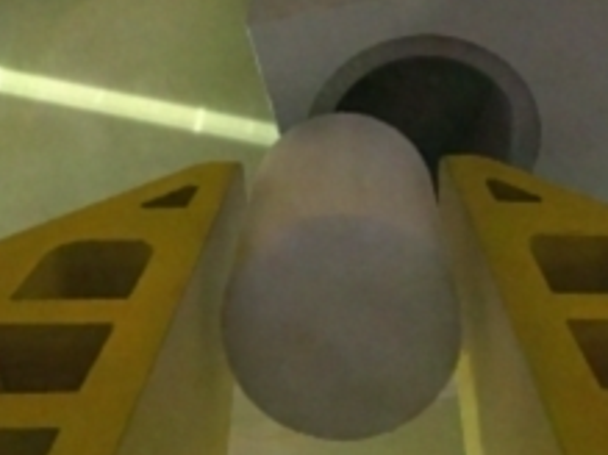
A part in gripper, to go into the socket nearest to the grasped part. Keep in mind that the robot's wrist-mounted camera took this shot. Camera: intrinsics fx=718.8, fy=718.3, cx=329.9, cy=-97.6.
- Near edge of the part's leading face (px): (332, 113)
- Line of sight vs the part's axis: 27°
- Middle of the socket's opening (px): (422, 141)
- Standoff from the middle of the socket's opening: 3.2 mm
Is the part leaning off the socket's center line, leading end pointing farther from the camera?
Yes
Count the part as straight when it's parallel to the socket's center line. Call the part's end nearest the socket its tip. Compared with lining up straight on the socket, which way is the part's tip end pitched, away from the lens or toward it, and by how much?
Away from the lens, 13°
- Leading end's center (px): (342, 201)
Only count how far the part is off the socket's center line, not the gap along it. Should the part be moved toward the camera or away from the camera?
toward the camera
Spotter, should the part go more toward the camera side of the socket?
Yes
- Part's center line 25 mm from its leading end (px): (341, 325)
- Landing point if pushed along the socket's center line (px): (342, 185)
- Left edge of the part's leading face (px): (252, 210)
